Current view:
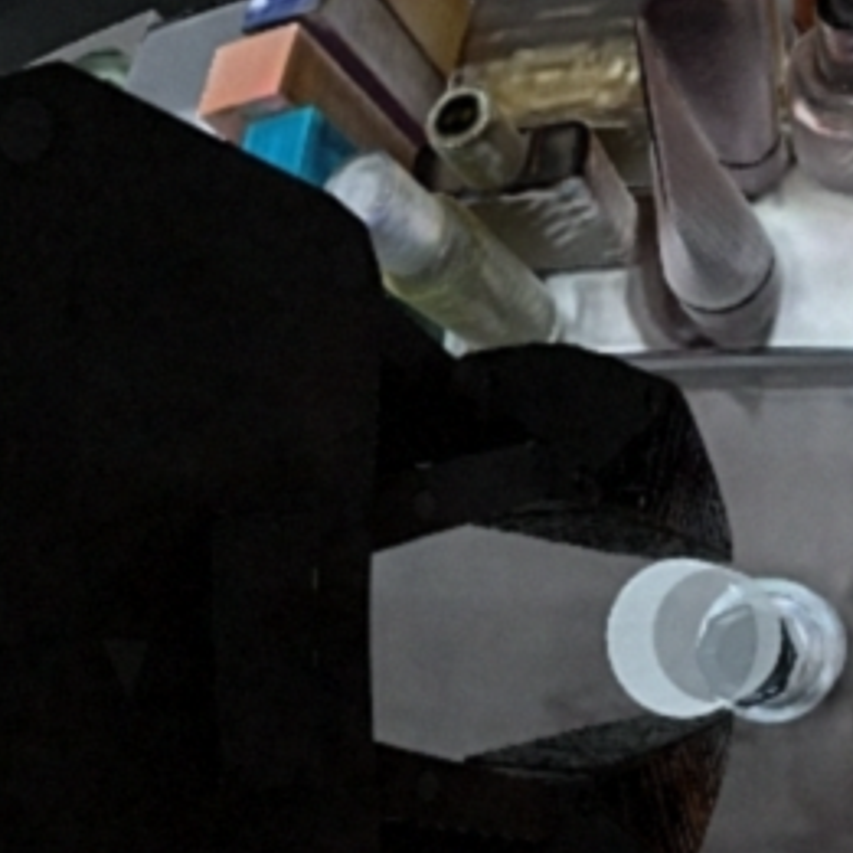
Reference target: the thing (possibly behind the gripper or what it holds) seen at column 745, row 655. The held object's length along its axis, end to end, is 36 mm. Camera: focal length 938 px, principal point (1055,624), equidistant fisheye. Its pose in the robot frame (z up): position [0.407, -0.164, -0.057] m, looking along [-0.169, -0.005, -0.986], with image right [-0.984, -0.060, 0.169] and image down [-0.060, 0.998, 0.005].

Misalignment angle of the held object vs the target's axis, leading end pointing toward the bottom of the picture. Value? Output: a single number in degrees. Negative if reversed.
0.2

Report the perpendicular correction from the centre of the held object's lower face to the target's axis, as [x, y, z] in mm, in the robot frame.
[-5.4, 4.8, 0.0]

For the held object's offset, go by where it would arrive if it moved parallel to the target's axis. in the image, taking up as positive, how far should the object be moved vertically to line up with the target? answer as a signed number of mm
-5 mm

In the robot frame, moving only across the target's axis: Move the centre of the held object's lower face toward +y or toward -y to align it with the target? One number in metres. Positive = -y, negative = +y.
-0.005

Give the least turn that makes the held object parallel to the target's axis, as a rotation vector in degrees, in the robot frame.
[0, -1, 0]

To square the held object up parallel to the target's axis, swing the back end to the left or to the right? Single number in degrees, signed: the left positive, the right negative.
-0.6
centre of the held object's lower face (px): (716,635)
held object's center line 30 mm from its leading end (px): (686,637)
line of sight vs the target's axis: 9.5°
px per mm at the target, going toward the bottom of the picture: 4.1
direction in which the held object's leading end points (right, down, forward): [-0.16, 0.00, 0.99]
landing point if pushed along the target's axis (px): (725,634)
